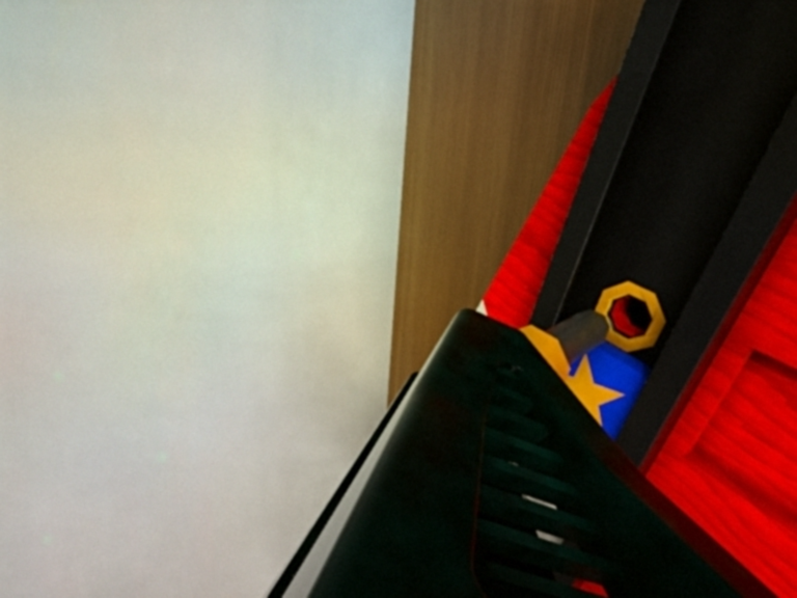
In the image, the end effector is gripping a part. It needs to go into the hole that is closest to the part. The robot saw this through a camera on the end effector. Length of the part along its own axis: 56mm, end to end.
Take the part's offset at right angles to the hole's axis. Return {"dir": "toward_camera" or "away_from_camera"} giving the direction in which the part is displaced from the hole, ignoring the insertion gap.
{"dir": "away_from_camera"}
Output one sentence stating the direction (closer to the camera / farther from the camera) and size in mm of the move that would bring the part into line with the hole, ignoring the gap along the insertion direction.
Move it 3.9 mm closer to the camera.
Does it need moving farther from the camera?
No.
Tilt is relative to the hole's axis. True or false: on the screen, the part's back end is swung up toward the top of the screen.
False
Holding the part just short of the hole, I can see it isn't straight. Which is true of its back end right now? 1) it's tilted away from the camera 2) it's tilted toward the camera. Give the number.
2
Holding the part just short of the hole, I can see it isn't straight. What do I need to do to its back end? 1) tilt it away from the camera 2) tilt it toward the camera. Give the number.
1
